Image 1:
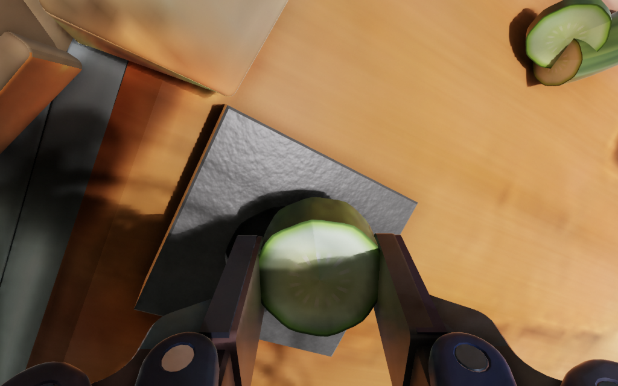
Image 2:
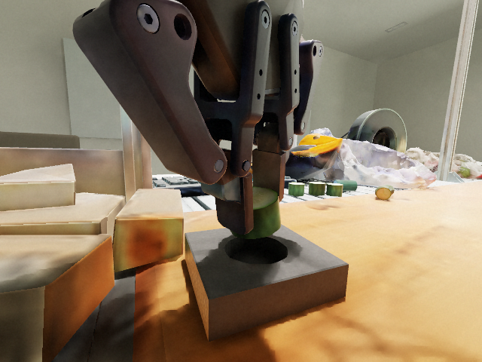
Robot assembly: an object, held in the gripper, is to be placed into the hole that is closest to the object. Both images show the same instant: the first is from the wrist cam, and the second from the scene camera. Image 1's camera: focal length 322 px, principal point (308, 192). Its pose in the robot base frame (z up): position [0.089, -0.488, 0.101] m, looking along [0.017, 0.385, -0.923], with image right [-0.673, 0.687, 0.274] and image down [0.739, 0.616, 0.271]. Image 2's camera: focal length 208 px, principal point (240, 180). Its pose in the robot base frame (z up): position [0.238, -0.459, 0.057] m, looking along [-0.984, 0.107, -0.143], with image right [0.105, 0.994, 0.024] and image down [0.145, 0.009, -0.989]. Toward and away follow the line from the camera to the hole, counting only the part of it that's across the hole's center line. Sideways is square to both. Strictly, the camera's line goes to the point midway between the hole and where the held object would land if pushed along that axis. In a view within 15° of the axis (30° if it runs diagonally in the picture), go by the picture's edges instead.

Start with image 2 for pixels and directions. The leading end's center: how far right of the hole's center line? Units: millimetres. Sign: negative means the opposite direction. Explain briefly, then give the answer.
Leading end at (255, 223), hole at (255, 247)
Gap along the axis ≈ 11.8 mm
Pushed straight in, it lands at (254, 239)
Its miss has a component of 1.7 px left
Scale that way ≈ 1.5 px/mm
Offset = 1.7 / 1.5 = 1.1 mm
Answer: -1.1
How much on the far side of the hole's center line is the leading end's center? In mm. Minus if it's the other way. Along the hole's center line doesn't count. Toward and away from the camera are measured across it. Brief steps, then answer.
Image 2: leading end at (255, 223), hole at (255, 247)
Image 1: leading end at (318, 248), hole at (283, 257)
Let g be the gap along the axis, d the offset away from image 2's camera, and s the offset to the right in image 2
s ≈ -1.1 mm
In image 2 it looks 16.1 mm out along the axis: 0.9 g + 0.44 d = 16.1
In image 1 it looks 11.8 mm across the axis (right is positive): 0.97 d + 0.26 s = 11.8
Solving: g = 11.8 mm, d = 12.5 mm
Answer: +12.5
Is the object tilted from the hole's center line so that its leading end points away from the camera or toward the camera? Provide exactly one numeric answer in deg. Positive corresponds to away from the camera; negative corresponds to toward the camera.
+13
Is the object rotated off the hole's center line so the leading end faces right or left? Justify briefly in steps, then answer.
Leading end at (255, 223)
10 mm back along its center line: (253, 210)
If it were straight, that would be at (255, 209)
The difference has a component of 2.4 px left
At about 1.48 px/mm, that's 2.4 / 1.48 = 1.6 mm
Its rear end leans asin(1.6 / 10) = 9° that way, so its leading end points right
Answer: right
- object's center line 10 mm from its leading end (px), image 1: (319, 262)
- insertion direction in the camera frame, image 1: [-0.27, -0.27, 0.92]
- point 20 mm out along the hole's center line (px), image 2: (257, 217)
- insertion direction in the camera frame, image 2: [-0.02, 0.99, 0.14]
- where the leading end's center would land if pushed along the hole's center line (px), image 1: (308, 234)
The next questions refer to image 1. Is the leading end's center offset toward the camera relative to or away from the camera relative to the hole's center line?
toward
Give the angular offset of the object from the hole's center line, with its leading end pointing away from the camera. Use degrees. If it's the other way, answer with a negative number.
+7
